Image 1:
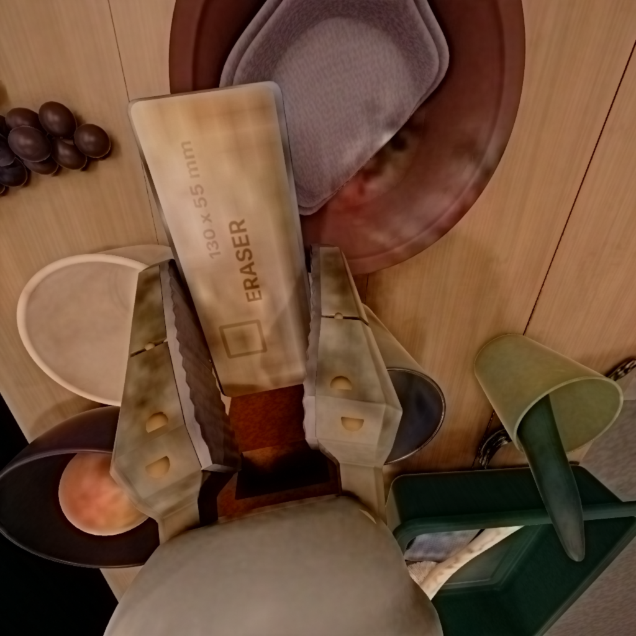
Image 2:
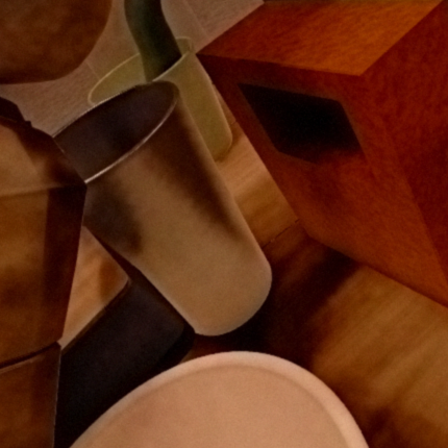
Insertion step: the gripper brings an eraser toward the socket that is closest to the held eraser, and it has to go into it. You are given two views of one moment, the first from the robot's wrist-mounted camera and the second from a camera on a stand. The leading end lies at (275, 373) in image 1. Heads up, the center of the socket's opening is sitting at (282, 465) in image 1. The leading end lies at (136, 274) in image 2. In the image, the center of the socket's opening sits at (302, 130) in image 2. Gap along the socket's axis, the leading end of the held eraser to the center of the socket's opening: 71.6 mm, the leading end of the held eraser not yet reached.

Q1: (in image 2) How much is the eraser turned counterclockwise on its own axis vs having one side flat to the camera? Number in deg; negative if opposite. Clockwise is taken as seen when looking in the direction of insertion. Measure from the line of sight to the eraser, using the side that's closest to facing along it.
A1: -29.8
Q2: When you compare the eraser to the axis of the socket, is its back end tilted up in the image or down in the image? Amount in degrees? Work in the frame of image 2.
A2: Down, 3.9°
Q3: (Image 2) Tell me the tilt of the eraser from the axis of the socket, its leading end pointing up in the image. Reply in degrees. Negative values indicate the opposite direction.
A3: 3.9
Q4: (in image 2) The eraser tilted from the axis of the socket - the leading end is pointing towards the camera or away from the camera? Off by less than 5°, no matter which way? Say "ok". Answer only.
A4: ok
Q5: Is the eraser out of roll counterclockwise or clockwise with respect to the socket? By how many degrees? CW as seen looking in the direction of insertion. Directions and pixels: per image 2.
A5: Counterclockwise, 1.3°
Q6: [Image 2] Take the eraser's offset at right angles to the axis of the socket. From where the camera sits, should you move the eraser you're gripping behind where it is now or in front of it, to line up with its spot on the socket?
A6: In front
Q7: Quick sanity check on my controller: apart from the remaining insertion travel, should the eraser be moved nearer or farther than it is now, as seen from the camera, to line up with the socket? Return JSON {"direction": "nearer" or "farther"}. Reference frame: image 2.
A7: {"direction": "nearer"}
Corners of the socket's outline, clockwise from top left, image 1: (240, 452), (322, 436), (330, 481), (234, 500)
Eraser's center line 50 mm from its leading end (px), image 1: (255, 290)
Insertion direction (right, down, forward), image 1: [0.15, 0.87, 0.48]
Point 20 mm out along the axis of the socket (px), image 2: (262, 166)
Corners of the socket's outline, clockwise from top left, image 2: (236, 82), (339, 100), (379, 185), (277, 151)
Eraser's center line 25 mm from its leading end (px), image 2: (75, 337)
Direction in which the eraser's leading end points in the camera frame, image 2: [0.63, -0.71, 0.32]
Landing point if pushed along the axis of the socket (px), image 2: (290, 135)
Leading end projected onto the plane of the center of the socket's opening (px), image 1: (297, 456)
